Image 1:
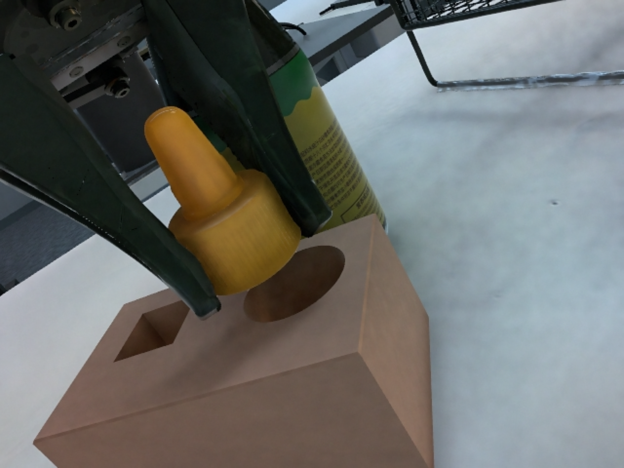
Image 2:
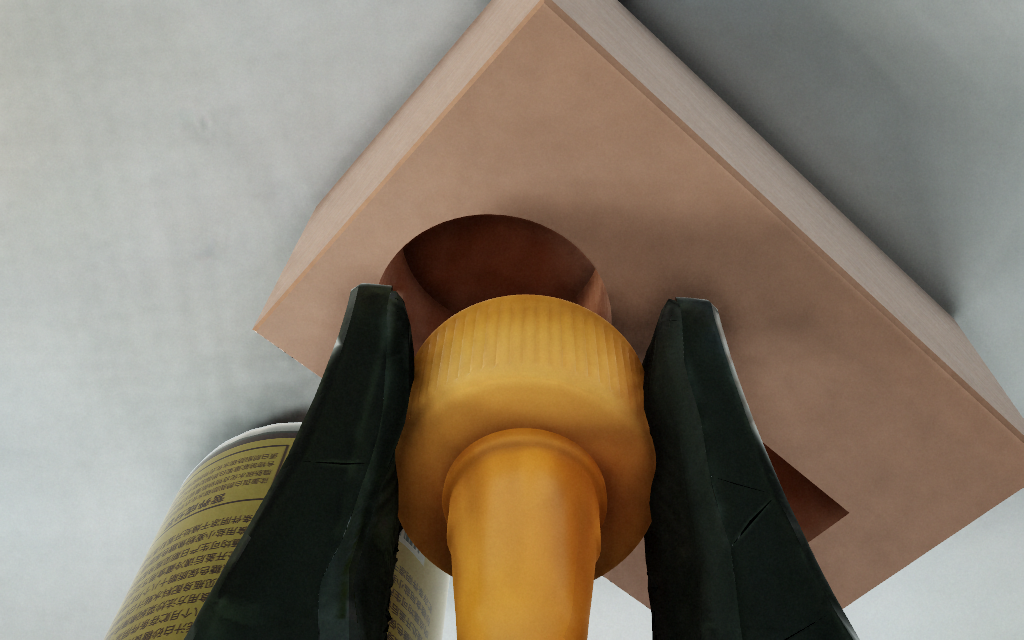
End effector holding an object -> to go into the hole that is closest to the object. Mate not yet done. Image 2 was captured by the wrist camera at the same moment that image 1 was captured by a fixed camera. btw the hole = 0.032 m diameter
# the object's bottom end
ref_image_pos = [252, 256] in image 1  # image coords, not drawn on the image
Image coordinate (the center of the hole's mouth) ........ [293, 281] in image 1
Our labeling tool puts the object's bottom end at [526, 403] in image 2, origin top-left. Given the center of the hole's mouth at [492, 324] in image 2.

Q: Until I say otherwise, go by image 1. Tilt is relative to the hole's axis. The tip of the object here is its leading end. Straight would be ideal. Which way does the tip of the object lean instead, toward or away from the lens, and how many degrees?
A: Away from the lens, 4°
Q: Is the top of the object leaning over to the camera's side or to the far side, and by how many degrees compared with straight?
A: To the camera's side, 4 degrees.
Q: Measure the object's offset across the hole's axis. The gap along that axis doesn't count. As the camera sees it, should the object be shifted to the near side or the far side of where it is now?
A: the near side
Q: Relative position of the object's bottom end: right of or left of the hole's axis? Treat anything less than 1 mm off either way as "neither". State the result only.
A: left
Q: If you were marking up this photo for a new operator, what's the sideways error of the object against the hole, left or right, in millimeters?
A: Left, 5.9 mm
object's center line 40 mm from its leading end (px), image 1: [171, 133]
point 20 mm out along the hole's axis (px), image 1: [257, 224]
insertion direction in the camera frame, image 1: [0.46, 0.78, 0.42]
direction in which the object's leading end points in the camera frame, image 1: [0.44, 0.76, 0.48]
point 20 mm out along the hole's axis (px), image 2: [482, 409]
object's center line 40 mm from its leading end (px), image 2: [522, 627]
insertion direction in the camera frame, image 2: [0.04, -0.49, 0.87]
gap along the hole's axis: 0.0114 m
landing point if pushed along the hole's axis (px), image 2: [528, 356]
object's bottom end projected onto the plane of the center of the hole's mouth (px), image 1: [272, 287]
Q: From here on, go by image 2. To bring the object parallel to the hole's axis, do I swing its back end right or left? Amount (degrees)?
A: left, 1 degree
